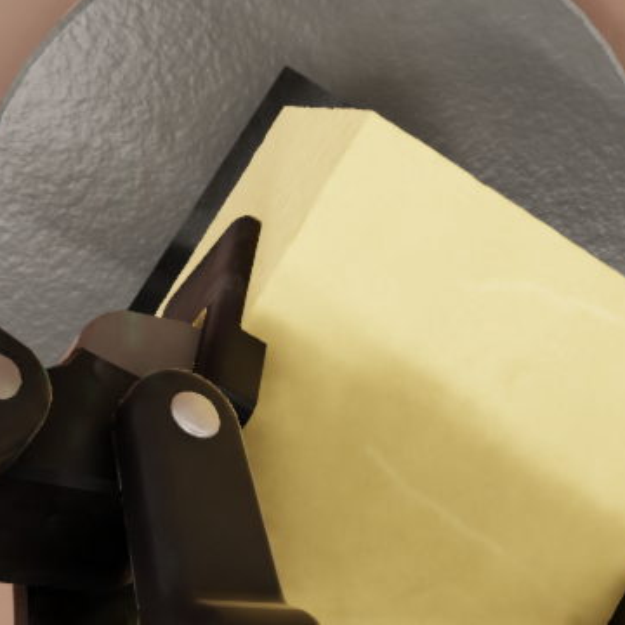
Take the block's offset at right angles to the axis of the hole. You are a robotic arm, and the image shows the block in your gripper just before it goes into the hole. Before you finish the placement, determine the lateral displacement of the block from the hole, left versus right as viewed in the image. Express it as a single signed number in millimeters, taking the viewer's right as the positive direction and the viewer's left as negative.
-3.4 mm
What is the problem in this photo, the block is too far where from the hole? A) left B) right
A
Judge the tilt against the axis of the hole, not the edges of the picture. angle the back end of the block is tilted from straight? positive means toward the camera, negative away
+10.4°
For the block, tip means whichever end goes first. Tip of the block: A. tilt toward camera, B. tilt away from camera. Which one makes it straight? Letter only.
A
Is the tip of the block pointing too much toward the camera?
No
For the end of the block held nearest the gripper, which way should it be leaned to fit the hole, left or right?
left
